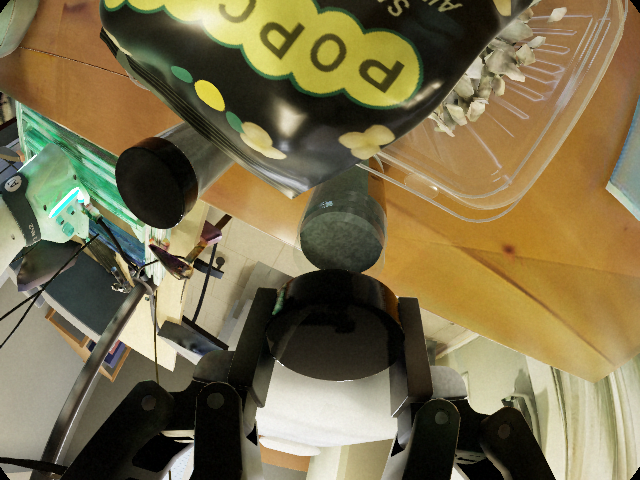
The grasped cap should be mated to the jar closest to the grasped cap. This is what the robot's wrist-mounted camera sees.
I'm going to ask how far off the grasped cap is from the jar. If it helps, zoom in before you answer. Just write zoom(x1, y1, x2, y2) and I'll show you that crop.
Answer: zoom(220, 130, 460, 370)
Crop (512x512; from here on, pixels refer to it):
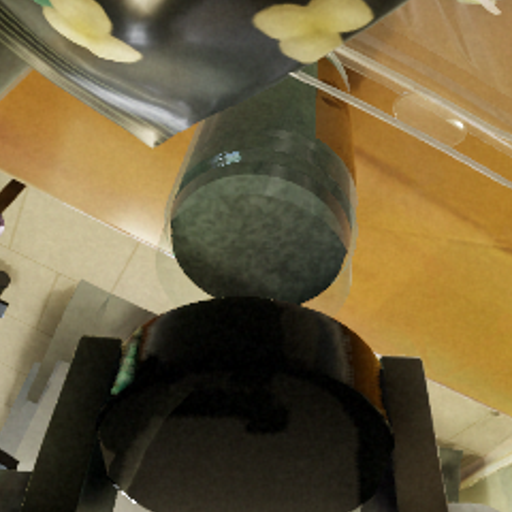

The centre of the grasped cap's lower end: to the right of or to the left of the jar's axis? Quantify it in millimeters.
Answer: Right, 3 mm

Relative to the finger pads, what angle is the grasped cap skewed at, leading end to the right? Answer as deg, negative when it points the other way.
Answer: 0

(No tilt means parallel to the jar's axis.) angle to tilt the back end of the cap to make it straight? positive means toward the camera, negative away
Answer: -6°

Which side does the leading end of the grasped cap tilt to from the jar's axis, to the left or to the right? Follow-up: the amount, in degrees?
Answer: Left, 4°

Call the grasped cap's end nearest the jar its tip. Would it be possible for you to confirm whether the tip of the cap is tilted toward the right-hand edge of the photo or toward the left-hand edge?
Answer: It is tilted toward the left-hand edge.
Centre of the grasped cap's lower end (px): [247, 402]
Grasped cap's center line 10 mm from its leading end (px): [243, 452]
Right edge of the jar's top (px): [343, 262]
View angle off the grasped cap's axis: 49°
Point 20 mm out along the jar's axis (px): [244, 319]
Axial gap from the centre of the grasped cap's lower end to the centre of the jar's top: 38 mm
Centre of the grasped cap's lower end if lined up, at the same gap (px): [229, 400]
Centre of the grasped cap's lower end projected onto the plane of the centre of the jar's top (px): [270, 250]
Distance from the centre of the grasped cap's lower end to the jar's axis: 3 mm
